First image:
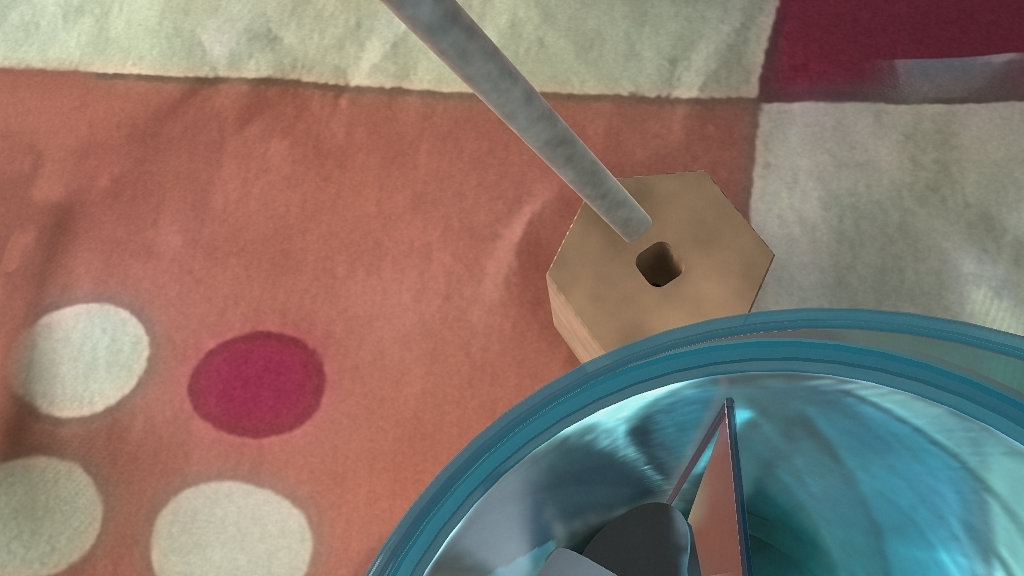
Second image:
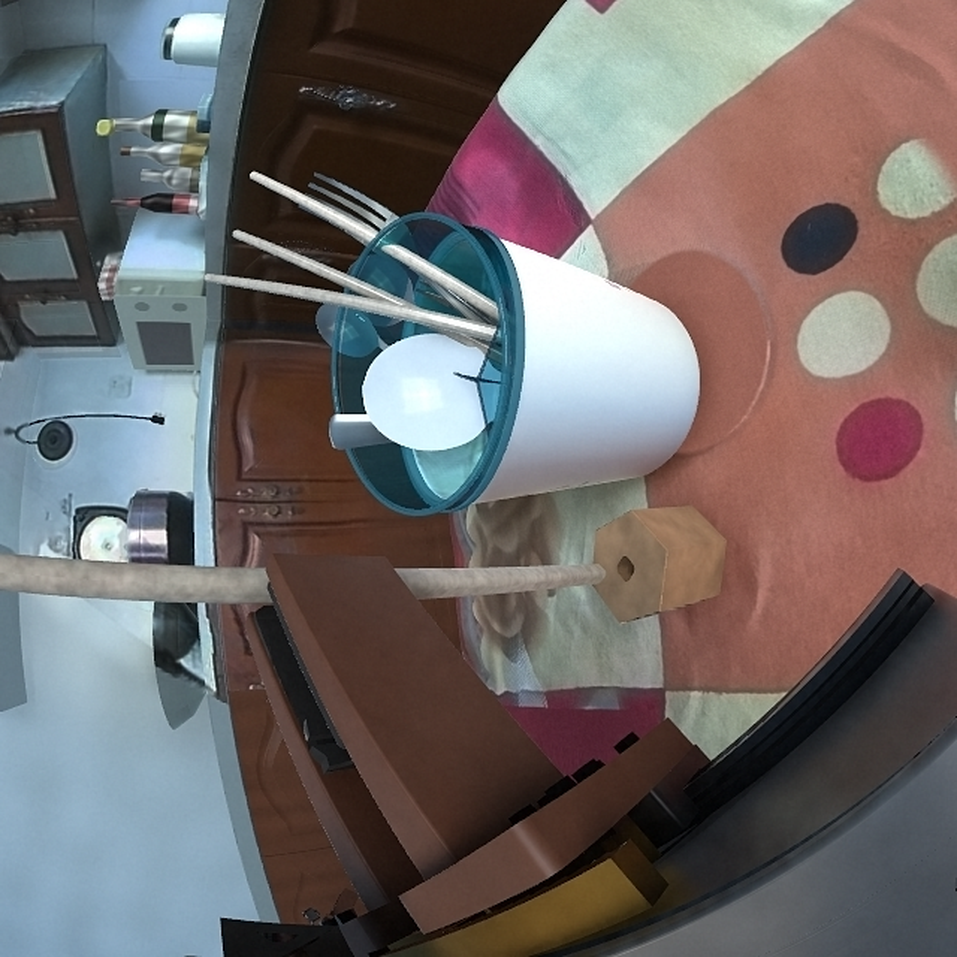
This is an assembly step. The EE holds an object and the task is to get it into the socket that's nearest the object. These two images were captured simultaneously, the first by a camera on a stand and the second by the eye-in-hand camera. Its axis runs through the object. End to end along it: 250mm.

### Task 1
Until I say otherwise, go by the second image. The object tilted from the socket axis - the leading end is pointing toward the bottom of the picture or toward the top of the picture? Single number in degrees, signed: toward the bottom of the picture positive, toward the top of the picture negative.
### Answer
+2
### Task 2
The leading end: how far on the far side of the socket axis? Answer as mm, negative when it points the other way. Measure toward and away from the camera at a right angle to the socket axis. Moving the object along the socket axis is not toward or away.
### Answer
-6.4
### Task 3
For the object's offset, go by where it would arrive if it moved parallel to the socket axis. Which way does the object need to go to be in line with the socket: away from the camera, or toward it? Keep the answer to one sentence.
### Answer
It needs to go away from the camera.
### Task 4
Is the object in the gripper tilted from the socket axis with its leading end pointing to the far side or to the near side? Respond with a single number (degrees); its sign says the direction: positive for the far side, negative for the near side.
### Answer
+21
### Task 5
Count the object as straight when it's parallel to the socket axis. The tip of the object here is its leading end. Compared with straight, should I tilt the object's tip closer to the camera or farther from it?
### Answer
Closer to the camera.
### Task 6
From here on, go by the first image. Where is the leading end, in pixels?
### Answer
(634, 225)
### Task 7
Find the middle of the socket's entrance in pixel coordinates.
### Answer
(659, 264)
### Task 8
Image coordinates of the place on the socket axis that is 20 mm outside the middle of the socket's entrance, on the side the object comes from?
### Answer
(666, 231)
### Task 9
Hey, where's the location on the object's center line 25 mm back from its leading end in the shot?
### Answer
(589, 177)
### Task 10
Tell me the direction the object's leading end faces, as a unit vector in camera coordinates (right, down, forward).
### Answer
[0.44, 0.29, 0.85]
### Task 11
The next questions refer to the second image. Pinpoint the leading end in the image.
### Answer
(598, 573)
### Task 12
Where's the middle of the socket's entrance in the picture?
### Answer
(625, 568)
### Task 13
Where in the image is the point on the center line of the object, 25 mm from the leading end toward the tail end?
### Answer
(564, 576)
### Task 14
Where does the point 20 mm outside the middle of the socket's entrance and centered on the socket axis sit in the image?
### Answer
(590, 574)
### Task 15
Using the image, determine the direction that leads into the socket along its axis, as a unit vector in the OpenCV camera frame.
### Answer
[0.89, 0.00, 0.46]
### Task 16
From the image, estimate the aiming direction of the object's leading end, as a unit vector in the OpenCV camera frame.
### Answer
[0.67, 0.12, 0.73]
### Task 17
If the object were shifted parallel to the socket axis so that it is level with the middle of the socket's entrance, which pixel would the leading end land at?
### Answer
(636, 567)
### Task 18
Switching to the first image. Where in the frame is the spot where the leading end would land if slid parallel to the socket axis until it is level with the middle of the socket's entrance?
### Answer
(631, 261)
